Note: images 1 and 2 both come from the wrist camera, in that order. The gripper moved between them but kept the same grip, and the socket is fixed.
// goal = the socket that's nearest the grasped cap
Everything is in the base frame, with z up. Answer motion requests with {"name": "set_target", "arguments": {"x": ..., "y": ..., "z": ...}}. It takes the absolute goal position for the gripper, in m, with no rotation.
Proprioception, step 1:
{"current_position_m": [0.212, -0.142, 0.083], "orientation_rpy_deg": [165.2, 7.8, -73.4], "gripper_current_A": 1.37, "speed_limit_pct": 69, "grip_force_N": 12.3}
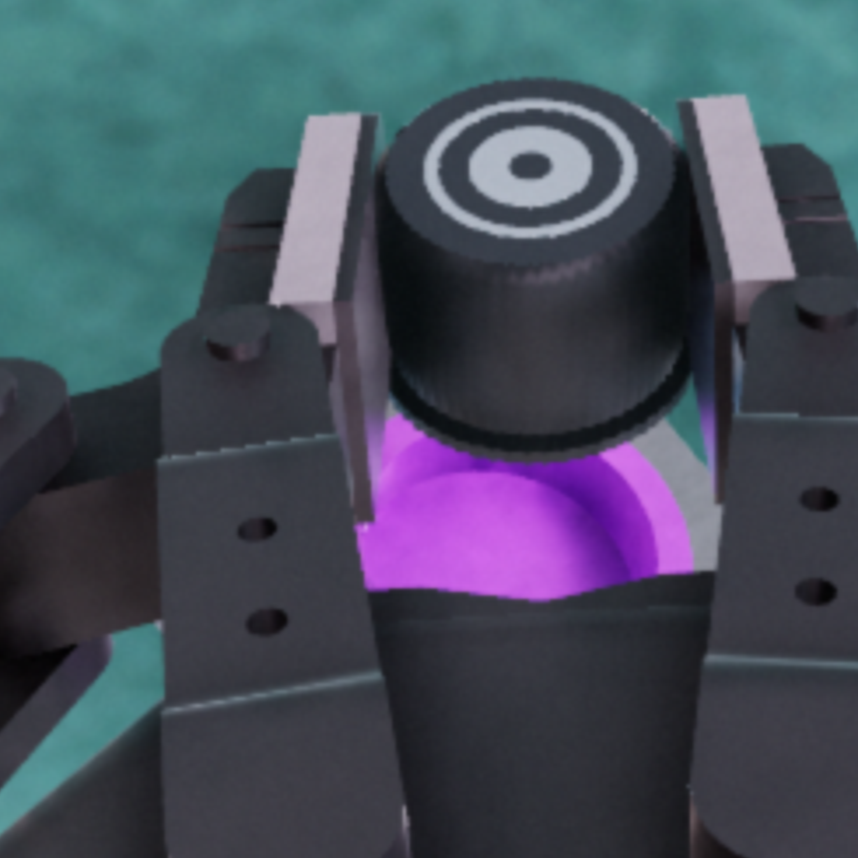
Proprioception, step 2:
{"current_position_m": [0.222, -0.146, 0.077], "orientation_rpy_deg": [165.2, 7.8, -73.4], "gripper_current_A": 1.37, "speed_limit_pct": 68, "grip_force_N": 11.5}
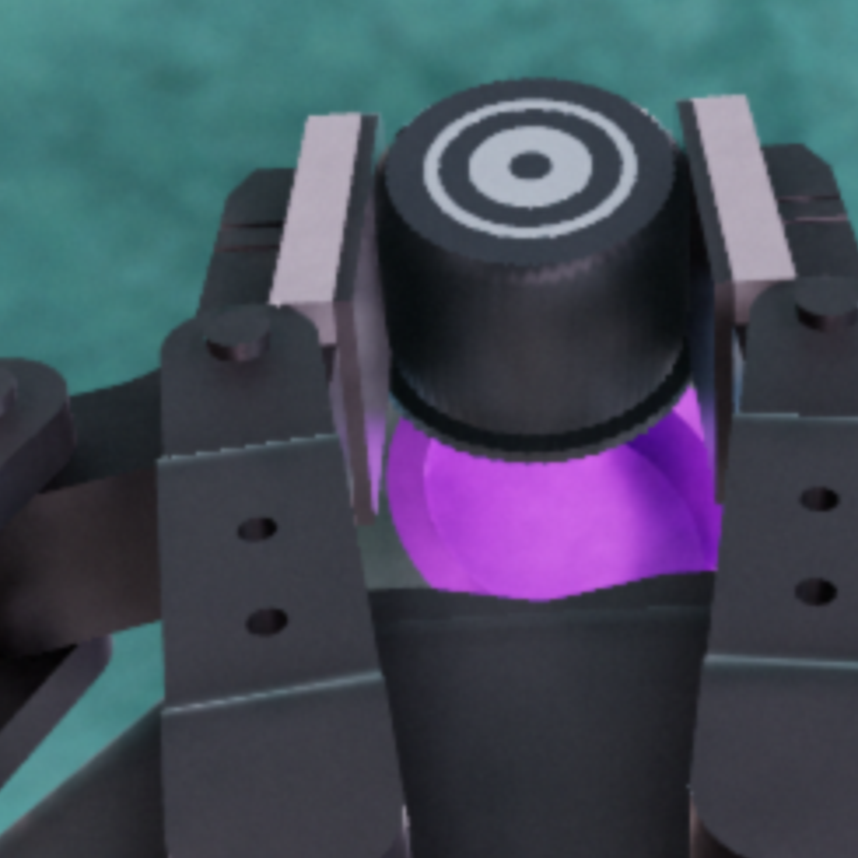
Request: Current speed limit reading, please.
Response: 68%
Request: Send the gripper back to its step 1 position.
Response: {"name": "set_target", "arguments": {"x": 0.212, "y": -0.142, "z": 0.083}}
